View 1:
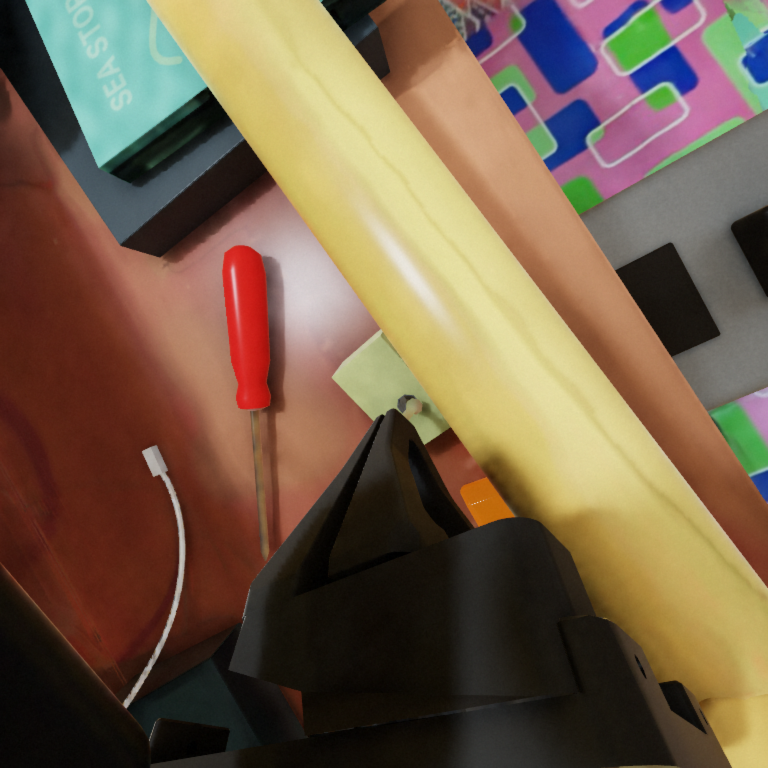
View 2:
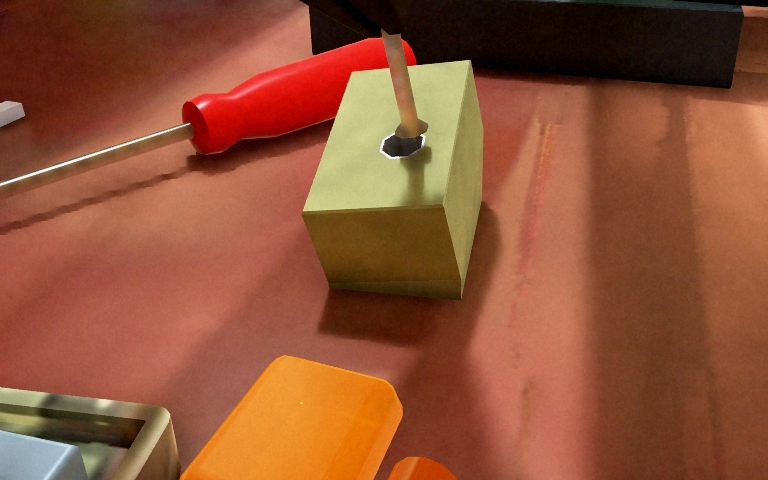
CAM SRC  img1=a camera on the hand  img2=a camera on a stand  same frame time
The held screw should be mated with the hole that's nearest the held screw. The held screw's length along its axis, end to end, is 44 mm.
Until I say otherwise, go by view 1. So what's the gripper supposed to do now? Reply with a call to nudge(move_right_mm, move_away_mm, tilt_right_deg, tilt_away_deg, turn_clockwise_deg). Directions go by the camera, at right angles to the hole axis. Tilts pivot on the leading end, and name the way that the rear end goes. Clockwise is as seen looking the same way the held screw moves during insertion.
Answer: nudge(-3.1, 1.7, 11, 7, 0)
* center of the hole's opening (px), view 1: (408, 404)
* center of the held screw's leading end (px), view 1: (414, 405)
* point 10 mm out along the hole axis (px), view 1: (406, 414)
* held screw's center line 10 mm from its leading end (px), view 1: (409, 412)
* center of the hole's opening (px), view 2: (402, 143)
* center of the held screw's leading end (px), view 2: (412, 134)
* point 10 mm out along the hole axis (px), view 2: (393, 109)
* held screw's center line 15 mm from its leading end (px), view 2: (399, 73)
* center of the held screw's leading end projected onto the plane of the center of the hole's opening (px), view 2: (415, 146)
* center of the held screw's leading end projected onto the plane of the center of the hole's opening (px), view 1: (415, 402)
